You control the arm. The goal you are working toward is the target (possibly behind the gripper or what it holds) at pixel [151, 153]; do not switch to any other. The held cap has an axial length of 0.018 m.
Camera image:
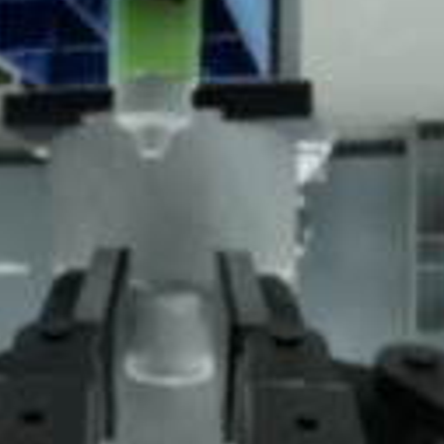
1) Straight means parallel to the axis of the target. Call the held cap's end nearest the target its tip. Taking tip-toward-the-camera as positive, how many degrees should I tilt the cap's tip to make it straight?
-9 degrees
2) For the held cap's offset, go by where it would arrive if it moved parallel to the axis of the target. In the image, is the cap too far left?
No
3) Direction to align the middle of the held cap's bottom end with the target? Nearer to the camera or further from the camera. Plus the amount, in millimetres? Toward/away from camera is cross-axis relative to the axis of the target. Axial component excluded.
Hard to tell from this view: somewhere between 16 mm nearer and 0 mm. I'd look again from closer, or from another side.
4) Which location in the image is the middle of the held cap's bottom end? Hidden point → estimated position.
(171, 284)
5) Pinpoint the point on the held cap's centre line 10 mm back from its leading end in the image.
(170, 332)
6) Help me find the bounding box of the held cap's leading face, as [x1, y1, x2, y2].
[127, 279, 214, 290]
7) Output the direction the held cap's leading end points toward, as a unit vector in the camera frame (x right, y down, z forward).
[0.02, -1.00, -0.09]
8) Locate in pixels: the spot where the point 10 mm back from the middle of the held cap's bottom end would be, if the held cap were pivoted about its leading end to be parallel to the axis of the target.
(170, 333)
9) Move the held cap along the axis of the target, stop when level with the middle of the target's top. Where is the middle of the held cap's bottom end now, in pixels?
(174, 160)
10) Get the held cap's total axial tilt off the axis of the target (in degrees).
9
